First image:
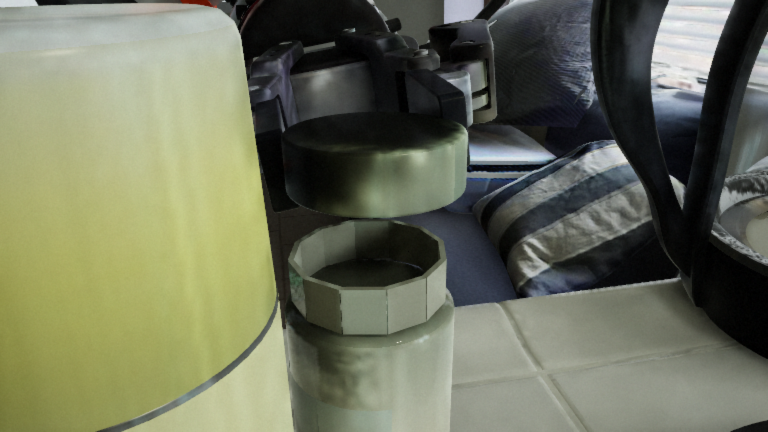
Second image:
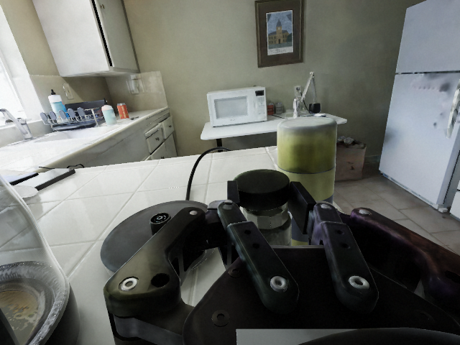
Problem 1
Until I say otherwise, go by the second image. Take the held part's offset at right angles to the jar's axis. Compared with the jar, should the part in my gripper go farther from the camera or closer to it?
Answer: It should go farther from the camera.

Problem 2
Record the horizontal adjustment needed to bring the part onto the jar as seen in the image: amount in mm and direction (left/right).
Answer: 2.9 mm right

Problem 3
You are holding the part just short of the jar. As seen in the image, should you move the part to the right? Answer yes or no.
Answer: Yes

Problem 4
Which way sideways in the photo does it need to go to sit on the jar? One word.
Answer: right
